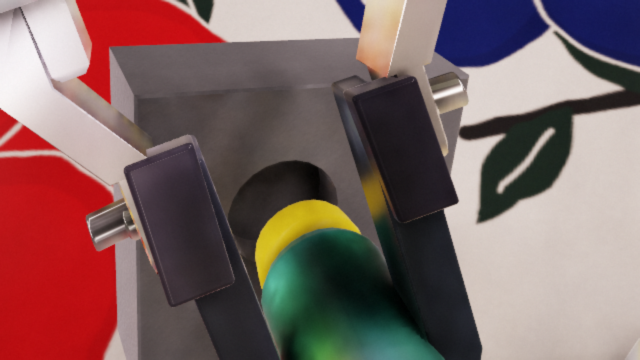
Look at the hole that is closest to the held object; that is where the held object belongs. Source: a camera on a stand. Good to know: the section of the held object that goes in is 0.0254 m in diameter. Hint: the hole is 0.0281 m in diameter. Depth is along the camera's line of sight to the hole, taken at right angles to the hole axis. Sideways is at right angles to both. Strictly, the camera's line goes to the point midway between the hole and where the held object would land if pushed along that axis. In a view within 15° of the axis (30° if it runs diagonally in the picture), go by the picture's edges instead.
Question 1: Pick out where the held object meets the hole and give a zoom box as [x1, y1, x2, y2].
[70, 40, 390, 360]
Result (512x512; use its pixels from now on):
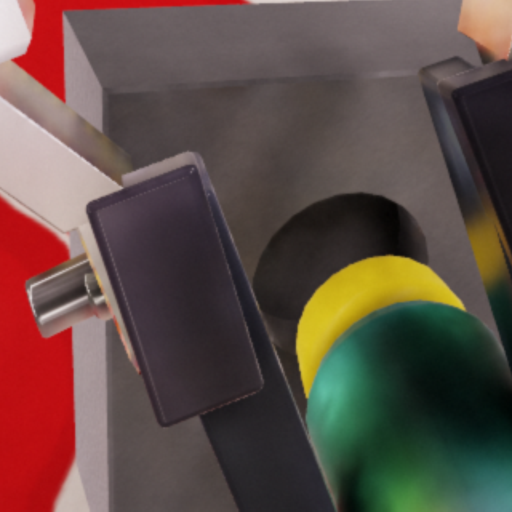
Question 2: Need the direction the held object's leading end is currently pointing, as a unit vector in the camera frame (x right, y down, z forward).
[-0.36, -0.53, 0.77]
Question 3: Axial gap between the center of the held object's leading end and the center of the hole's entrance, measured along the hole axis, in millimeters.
8.3 mm
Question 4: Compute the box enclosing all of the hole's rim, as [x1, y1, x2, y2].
[251, 192, 428, 360]
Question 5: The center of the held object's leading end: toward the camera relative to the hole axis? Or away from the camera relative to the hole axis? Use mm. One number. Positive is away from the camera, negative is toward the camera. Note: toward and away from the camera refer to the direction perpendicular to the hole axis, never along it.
2.1
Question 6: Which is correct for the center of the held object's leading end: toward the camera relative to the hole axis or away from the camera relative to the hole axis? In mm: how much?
Away, 2.1 mm
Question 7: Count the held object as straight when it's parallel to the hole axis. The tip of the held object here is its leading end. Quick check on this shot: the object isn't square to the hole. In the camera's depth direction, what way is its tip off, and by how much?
Toward the camera, 4°
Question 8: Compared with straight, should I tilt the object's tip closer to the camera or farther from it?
Farther from the camera.
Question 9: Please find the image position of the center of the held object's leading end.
(368, 317)
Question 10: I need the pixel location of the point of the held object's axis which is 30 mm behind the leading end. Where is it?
(450, 457)
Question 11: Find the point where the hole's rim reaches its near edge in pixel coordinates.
(296, 212)
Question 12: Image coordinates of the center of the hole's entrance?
(342, 278)
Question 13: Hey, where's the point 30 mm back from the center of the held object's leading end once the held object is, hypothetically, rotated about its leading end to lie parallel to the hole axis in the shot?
(454, 442)
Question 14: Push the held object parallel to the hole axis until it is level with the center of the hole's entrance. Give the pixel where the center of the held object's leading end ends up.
(348, 288)
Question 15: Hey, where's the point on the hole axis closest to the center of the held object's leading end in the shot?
(362, 307)
